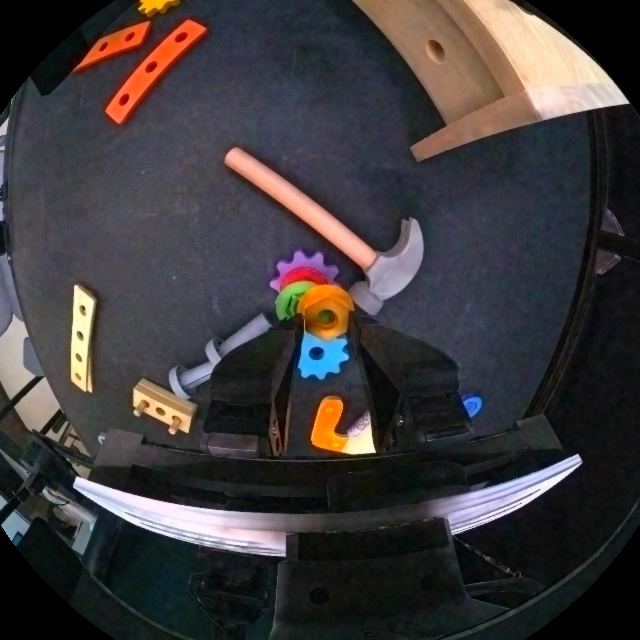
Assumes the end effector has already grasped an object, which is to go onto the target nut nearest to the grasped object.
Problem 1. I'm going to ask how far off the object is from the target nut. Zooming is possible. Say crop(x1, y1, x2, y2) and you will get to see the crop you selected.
crop(240, 210, 430, 400)
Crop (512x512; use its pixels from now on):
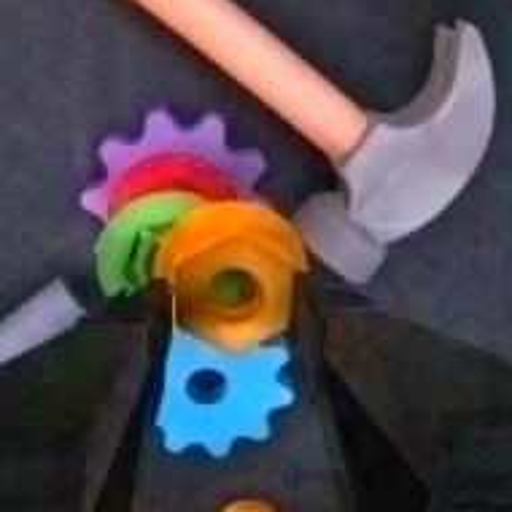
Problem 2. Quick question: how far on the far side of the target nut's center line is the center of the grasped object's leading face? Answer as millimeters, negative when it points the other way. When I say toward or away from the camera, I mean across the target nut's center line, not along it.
1
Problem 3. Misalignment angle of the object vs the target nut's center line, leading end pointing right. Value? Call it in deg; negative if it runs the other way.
0
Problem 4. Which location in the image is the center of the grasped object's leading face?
(230, 274)
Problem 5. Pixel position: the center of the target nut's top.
(172, 266)
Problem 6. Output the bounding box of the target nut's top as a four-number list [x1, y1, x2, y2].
[96, 191, 249, 335]
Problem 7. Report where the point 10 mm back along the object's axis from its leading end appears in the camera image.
(233, 292)
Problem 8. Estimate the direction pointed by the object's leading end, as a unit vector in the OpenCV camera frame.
[-0.03, -0.41, 0.91]
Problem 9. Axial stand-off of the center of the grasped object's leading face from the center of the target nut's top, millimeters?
3 mm
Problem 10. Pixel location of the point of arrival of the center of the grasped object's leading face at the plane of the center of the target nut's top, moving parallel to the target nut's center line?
(230, 269)
